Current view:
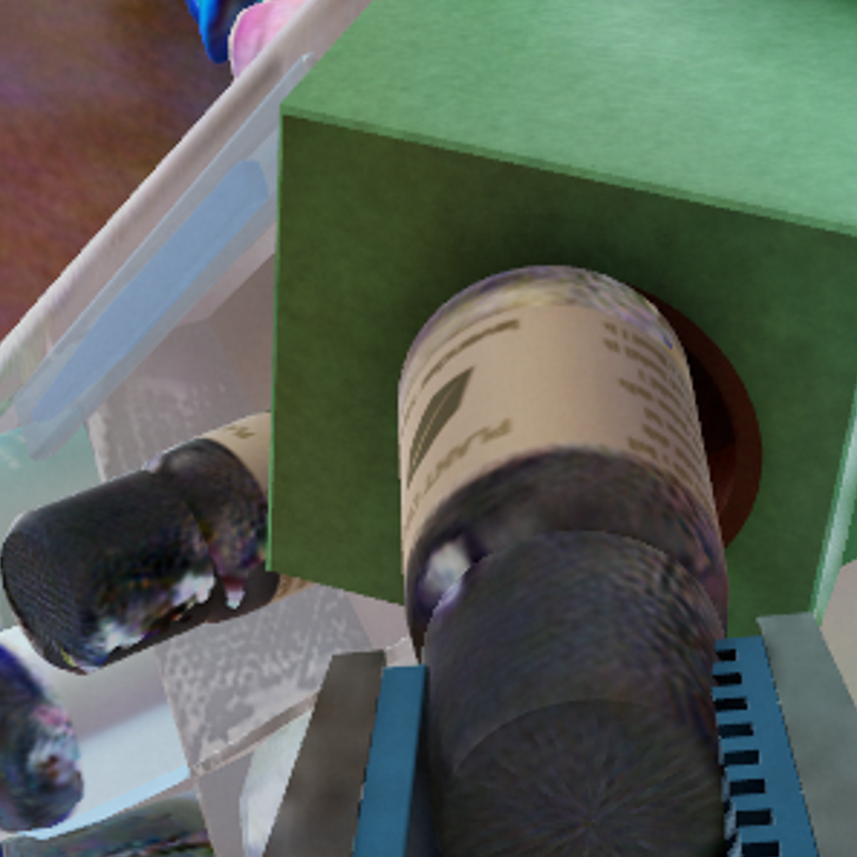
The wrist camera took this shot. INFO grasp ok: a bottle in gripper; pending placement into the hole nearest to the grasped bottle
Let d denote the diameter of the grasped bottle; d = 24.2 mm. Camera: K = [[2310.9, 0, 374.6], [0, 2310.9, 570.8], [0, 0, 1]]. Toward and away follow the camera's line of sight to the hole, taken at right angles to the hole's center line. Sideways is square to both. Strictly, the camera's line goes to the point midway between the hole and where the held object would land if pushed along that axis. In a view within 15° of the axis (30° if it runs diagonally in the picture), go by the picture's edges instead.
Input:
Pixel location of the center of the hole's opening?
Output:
[575, 437]
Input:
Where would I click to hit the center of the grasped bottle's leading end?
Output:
[543, 391]
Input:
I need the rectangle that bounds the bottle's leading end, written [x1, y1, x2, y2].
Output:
[399, 259, 688, 514]
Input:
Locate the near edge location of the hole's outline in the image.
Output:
[643, 315]
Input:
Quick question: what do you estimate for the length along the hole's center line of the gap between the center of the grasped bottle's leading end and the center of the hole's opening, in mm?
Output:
6 mm
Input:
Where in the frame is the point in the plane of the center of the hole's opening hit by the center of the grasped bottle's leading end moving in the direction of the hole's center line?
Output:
[564, 353]
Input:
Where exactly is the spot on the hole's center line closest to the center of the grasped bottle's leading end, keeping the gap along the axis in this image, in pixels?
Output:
[555, 476]
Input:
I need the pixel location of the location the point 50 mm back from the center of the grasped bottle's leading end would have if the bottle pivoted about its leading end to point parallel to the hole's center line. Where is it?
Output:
[332, 766]
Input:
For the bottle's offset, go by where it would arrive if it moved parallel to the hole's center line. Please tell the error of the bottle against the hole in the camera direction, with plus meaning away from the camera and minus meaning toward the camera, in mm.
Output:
-7 mm
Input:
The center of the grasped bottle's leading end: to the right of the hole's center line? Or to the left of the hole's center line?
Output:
left
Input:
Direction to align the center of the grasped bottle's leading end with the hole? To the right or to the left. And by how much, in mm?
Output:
right, 4 mm
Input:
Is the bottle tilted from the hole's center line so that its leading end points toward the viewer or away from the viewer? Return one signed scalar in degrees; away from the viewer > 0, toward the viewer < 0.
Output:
+12
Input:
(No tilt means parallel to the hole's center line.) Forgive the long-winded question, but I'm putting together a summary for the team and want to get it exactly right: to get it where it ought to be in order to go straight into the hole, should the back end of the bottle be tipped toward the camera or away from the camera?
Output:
Away
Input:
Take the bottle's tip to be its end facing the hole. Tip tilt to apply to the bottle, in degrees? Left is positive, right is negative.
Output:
-16°
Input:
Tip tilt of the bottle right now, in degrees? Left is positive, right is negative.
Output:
+16°
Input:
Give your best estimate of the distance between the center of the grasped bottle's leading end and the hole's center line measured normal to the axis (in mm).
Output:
8 mm
